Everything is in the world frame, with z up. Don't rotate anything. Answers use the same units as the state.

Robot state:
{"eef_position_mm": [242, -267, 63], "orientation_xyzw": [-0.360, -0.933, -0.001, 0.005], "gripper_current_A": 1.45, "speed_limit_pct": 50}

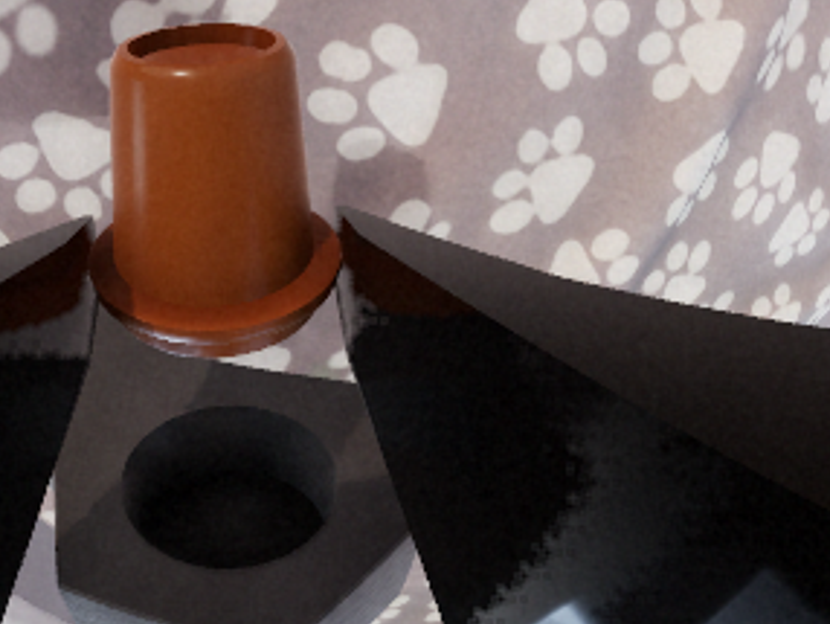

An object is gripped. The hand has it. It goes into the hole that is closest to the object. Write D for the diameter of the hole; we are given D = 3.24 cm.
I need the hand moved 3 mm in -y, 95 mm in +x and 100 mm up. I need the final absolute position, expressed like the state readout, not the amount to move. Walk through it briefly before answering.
Now at [242, -267, 63]
Move by [95, -3, 100]
x: 242 + 95 = 337
y: -267 - 3 = -270
z: 63 + 100 = 163
Final answer: [337, -270, 163]
